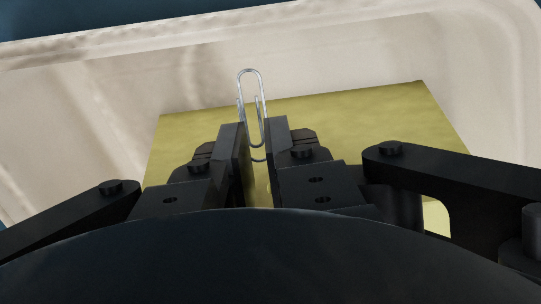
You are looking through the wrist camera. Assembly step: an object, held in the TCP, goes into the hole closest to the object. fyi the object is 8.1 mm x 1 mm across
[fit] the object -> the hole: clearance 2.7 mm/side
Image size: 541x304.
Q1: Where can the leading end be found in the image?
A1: (261, 162)

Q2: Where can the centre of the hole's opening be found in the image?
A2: (288, 185)

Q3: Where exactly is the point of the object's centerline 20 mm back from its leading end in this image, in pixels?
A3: (251, 101)

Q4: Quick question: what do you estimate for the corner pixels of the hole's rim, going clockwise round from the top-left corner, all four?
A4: (266, 182), (309, 177), (311, 188), (267, 194)

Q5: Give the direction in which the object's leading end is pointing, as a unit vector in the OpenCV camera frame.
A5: [0.13, 0.85, 0.52]

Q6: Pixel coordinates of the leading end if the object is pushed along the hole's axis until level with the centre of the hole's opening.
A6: (266, 194)

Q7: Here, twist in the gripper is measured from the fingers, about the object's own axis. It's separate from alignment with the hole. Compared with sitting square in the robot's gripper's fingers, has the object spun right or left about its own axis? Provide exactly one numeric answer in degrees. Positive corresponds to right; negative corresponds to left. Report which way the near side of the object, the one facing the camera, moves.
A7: 0

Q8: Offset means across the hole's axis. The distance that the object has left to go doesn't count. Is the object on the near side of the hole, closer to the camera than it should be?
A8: Yes

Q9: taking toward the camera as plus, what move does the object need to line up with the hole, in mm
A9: -2.7 mm

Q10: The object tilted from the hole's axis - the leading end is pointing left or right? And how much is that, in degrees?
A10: 0 degrees
